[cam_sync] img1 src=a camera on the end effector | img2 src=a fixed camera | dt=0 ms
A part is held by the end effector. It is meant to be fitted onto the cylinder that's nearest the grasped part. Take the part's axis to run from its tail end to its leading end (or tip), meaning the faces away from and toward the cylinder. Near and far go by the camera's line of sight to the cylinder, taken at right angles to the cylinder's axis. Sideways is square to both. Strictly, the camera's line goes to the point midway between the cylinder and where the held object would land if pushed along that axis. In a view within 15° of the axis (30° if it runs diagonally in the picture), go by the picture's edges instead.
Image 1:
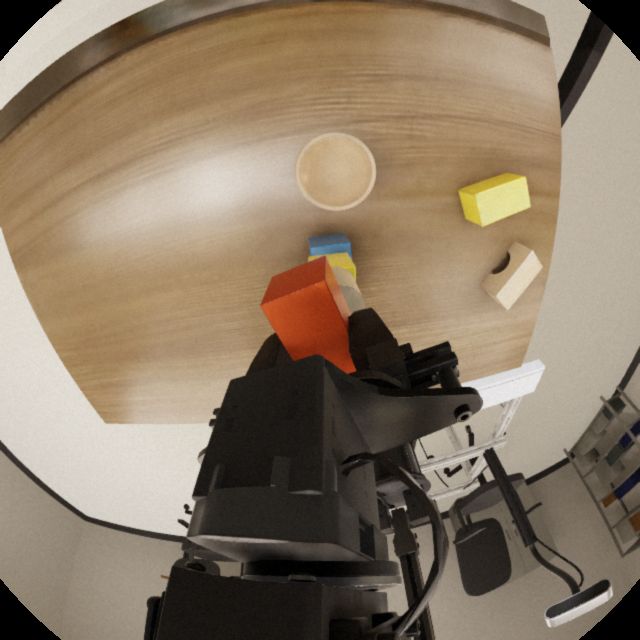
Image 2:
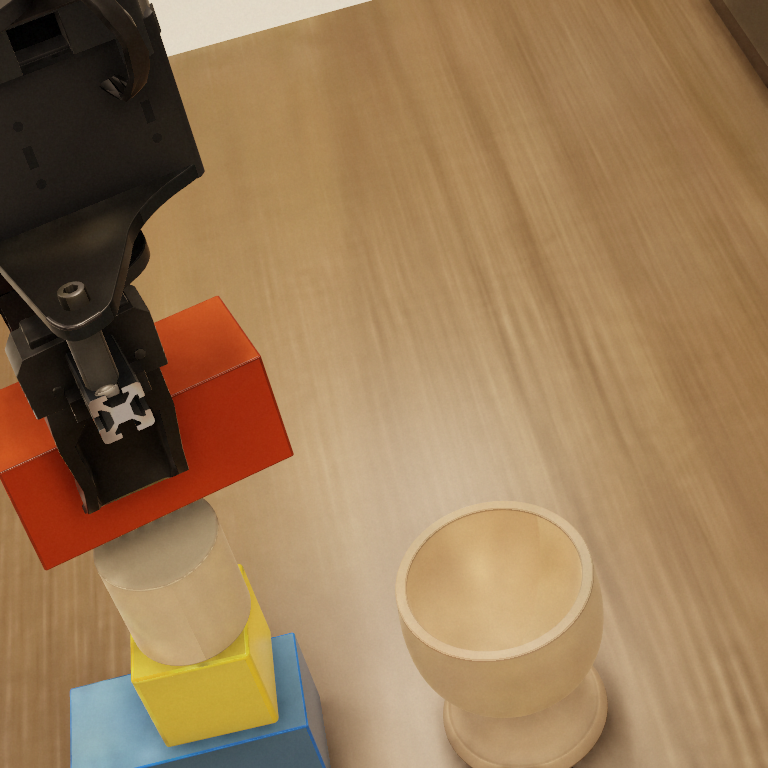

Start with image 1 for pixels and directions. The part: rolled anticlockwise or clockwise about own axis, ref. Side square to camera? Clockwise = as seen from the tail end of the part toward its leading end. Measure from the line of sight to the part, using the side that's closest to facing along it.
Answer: anticlockwise
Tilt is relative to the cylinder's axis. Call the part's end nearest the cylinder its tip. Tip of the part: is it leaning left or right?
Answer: Right.
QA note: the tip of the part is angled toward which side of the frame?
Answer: Right
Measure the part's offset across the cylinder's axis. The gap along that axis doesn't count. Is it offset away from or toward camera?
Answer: Toward
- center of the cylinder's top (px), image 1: [339, 309]
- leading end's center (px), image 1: [322, 315]
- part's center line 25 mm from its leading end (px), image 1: [321, 344]
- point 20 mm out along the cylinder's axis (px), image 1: [344, 328]
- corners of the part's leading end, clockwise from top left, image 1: [270, 277], [325, 254], [366, 349], [318, 364]
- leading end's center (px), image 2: [153, 476]
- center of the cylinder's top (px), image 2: [155, 537]
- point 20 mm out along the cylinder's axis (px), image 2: [128, 480]
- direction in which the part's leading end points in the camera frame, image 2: [0.21, 0.76, 0.62]
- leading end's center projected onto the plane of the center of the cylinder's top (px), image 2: [164, 501]
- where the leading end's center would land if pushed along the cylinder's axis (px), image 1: [320, 307]
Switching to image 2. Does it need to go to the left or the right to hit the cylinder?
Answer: left
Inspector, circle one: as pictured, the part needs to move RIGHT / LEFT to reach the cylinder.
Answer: Left
